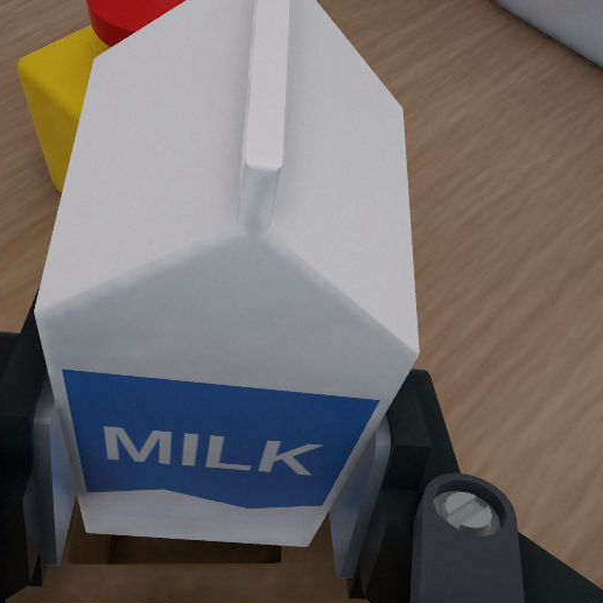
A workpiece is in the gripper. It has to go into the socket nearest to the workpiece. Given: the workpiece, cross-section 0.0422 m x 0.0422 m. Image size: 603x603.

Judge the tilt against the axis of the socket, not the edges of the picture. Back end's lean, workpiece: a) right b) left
a
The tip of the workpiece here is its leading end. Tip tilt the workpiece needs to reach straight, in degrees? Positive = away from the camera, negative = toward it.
-3°
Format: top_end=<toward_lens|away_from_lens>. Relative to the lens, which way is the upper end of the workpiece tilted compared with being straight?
top_end=toward_lens
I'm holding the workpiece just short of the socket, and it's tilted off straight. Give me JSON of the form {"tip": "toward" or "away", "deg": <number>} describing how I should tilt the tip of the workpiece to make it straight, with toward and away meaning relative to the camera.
{"tip": "toward", "deg": 3}
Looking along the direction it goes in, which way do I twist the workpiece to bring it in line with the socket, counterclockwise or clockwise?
Twist it 2° counterclockwise.
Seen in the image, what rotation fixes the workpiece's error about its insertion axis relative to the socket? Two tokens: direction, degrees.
anticlockwise 2
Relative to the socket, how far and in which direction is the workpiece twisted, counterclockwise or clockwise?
It's twisted 2° clockwise.
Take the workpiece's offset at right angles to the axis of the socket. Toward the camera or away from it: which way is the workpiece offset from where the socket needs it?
Toward
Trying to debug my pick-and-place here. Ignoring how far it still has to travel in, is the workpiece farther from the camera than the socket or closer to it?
Closer
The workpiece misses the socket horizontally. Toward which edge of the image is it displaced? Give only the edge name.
right
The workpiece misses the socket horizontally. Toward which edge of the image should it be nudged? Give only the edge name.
left
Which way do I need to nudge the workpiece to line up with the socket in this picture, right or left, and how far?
Left, 5.8 mm
